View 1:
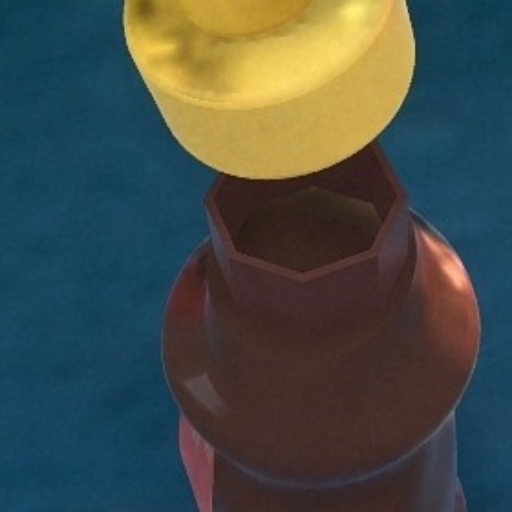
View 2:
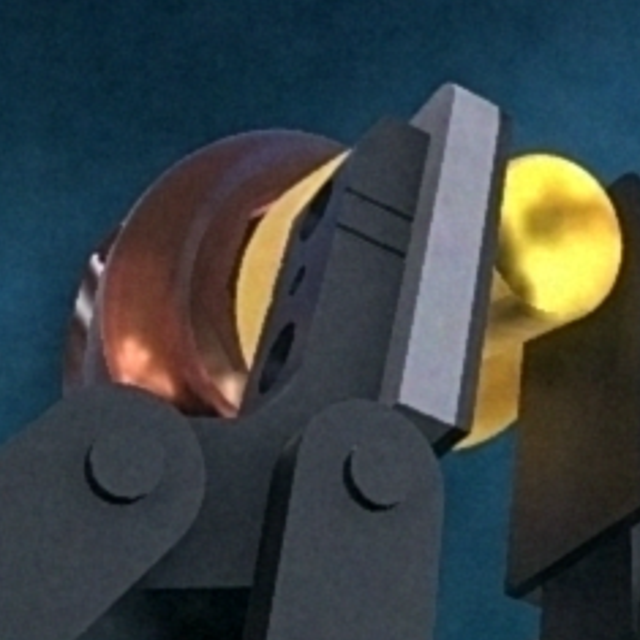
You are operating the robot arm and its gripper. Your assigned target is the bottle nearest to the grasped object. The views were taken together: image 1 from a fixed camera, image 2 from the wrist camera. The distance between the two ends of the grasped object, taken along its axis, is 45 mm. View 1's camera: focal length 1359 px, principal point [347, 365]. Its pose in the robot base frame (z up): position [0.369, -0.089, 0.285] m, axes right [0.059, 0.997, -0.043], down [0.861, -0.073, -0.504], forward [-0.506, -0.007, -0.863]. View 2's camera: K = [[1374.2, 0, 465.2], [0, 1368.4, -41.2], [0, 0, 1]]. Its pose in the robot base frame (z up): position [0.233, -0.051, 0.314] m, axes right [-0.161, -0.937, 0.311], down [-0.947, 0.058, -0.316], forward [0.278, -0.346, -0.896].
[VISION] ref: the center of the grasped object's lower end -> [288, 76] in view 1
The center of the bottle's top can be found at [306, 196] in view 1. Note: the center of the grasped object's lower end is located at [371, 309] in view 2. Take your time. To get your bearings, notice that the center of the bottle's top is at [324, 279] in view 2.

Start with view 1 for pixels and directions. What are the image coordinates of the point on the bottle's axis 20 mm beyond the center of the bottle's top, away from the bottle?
[295, 104]
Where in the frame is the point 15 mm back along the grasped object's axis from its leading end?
[261, 1]
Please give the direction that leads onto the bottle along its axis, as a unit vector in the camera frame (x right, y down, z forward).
[0.04, 0.50, 0.86]
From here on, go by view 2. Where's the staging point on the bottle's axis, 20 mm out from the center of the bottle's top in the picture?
[360, 262]
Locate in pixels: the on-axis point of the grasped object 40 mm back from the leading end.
[529, 244]
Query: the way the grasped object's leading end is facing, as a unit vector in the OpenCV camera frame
[-0.45, 0.37, 0.81]
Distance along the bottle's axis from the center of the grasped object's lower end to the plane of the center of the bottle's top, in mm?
19 mm
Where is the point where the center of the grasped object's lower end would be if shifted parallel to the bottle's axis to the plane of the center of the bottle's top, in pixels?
[335, 321]
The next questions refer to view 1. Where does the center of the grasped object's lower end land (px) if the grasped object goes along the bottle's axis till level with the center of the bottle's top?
[299, 166]
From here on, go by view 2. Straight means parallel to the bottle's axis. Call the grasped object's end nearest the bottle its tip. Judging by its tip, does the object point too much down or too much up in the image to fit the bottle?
down
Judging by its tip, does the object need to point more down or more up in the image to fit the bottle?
up
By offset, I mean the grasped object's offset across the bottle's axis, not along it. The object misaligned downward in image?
Yes
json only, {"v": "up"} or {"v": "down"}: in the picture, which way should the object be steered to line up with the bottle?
{"v": "up"}
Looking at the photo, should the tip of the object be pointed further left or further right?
It should be pointed further right.
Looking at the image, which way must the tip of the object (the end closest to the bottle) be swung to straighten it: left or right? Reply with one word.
right
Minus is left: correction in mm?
-2 mm
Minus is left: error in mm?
2 mm
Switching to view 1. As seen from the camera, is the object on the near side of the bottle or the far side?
far
